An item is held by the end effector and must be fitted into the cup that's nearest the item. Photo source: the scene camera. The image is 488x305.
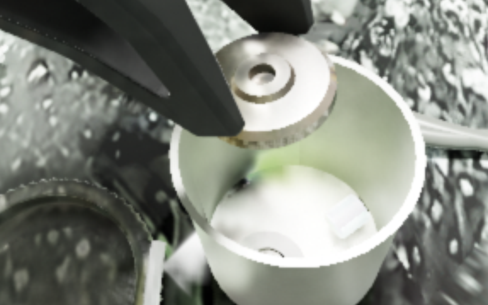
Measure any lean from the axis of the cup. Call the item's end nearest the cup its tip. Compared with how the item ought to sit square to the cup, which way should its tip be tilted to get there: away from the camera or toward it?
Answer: Away from the camera
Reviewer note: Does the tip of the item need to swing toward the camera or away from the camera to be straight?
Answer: The tip needs to swing 3° away from the camera.
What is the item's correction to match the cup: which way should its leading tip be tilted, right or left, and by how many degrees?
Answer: Left, 5 degrees
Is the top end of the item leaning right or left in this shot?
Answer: Left.
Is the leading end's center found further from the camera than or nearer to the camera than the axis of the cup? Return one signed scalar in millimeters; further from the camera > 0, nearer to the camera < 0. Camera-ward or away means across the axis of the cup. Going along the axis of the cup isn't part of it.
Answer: 3.7
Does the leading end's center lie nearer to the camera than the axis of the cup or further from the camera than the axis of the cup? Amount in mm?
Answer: Further, 3.7 mm
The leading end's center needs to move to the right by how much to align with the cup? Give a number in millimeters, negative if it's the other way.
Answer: 6.0
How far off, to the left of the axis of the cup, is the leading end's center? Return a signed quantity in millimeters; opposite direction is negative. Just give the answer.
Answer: 6.0
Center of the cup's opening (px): (292, 146)
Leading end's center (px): (265, 94)
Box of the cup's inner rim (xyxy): [177, 57, 416, 258]
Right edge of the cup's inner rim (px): (415, 145)
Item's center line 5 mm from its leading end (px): (263, 80)
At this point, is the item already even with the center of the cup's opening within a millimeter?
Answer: No
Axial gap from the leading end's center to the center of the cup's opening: 16.1 mm
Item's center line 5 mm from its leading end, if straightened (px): (265, 80)
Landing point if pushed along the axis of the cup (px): (267, 133)
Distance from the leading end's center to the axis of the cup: 7.1 mm
